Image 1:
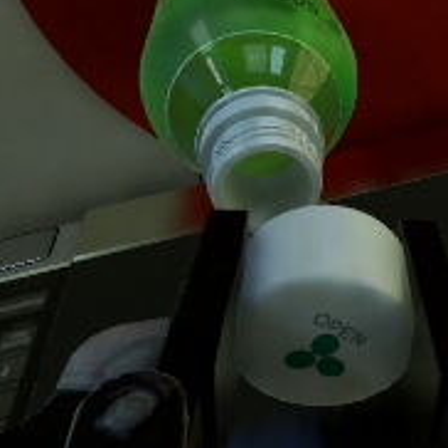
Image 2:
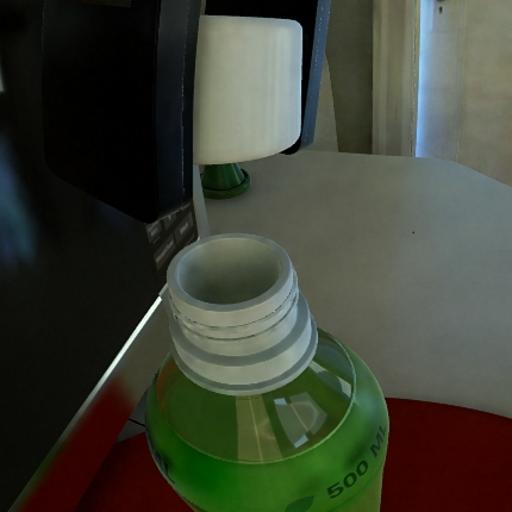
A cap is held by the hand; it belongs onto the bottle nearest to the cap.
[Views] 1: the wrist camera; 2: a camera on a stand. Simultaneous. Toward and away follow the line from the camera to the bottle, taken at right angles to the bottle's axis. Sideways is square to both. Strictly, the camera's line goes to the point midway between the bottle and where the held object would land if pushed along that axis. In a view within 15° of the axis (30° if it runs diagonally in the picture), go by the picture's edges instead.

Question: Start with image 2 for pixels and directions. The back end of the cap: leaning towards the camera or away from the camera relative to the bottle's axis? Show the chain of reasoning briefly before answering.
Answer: If it were straight, the cap would be seen about 68° from end-on
It's seen about 76° from end-on
Its back end leans 76 - 68 = 8° away from the camera, so its leading end points towards the camera
=> away

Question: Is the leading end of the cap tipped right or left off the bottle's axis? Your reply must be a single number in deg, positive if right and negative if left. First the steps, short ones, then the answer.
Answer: Leading end at (198, 136)
10 mm back along its center line: (198, 68)
If it were straight, that would be at (191, 70)
The difference has a component of 7.6 px right
At about 6.92 px/mm, that's 7.6 / 6.92 = 1.1 mm
Its back end leans asin(1.1 / 10) = 6° that way, so its leading end points left
=> -6

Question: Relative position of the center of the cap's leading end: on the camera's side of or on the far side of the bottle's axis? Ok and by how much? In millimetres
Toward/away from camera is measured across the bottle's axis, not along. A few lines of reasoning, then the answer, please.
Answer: Image 2: leading end at (198, 136), bottle at (228, 267)
Image 1: leading end at (323, 269), bottle at (267, 191)
Let g be the gap along the axis, d the offset away from image 2's camera, and s the offset to the right in image 2
s ≈ -1.3 mm
In image 2 it looks 19.4 mm out along the axis: 0.78 g + 0.63 d + 0.01 s = 19.4
In image 1 it looks 7.9 mm across the axis (right is positive): -0.83 d - 0.55 s = 7.9
Solving: g = 31.9 mm, d = -8.7 mm
=> camera's side, 8.7 mm

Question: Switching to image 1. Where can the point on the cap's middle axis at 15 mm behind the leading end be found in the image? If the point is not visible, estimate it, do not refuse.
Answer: (322, 336)

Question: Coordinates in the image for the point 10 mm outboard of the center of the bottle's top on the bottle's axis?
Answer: (271, 218)

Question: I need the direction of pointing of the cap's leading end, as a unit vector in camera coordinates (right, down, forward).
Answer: [-0.03, -0.50, 0.87]

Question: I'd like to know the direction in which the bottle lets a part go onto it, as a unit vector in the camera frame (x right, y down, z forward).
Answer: [-0.20, -0.50, 0.84]

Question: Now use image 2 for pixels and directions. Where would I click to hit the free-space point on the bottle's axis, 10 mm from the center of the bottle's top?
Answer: (220, 226)

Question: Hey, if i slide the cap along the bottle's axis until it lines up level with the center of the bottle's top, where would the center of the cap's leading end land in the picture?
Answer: (227, 297)

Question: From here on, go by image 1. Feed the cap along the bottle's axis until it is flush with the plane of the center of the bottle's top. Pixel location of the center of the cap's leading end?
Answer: (300, 172)
